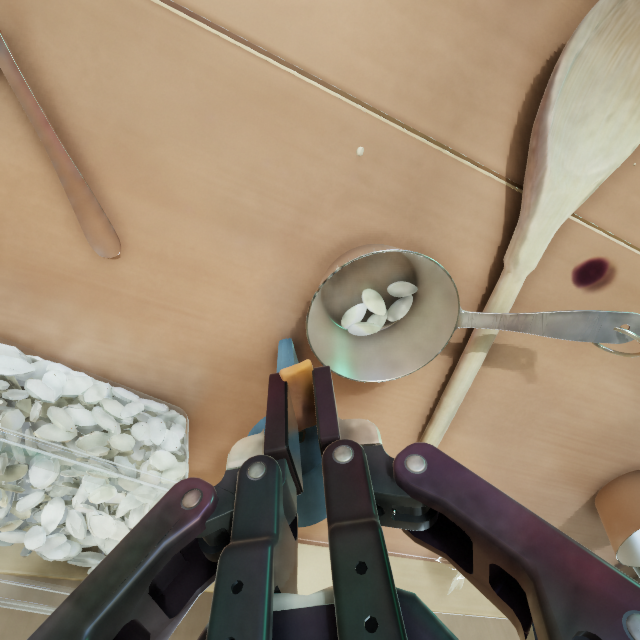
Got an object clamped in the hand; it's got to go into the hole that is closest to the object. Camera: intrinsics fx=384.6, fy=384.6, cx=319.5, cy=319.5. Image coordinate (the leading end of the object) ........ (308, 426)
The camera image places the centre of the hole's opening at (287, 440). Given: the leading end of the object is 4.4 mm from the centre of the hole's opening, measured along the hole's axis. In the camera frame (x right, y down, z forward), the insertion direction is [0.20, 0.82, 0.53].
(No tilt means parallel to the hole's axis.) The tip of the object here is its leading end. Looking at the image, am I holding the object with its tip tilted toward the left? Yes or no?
Yes
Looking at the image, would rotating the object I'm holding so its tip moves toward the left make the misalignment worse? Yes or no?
Yes
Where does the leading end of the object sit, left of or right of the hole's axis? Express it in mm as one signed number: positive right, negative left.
9
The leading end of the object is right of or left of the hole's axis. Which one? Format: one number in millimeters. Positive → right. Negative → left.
9
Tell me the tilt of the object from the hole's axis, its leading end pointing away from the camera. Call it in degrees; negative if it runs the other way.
-3
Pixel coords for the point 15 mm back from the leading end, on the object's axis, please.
(302, 397)
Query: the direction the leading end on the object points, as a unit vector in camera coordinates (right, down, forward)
[0.13, 0.87, 0.48]
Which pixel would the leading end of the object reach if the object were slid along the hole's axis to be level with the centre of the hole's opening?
(310, 433)
